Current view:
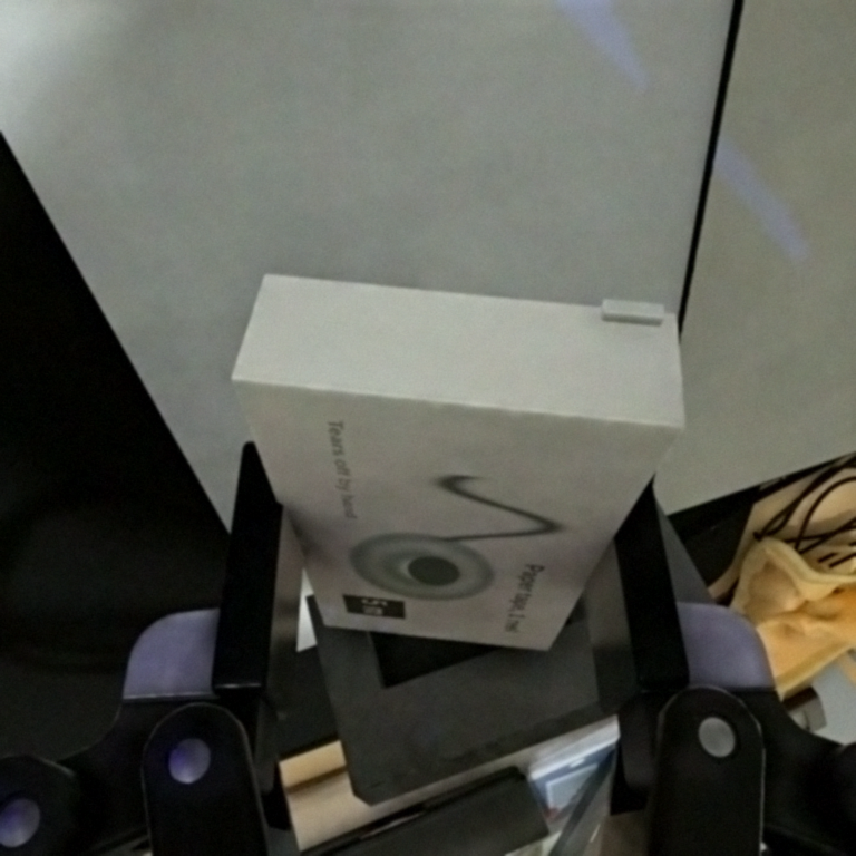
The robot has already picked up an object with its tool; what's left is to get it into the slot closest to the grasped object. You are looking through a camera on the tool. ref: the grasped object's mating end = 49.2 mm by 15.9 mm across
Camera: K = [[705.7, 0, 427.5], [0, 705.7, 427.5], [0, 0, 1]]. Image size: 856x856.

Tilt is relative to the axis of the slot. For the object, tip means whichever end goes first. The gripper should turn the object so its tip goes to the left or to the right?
So the tip goes to the right.
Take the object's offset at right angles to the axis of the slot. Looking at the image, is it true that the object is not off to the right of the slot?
Yes
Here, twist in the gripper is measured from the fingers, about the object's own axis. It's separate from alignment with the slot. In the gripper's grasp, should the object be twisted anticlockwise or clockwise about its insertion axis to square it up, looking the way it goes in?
Anticlockwise
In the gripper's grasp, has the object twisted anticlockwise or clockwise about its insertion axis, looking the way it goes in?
Clockwise
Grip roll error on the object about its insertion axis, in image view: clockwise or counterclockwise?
clockwise
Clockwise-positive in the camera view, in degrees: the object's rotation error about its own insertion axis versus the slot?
24°
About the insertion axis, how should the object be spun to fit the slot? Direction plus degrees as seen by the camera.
CCW 24°
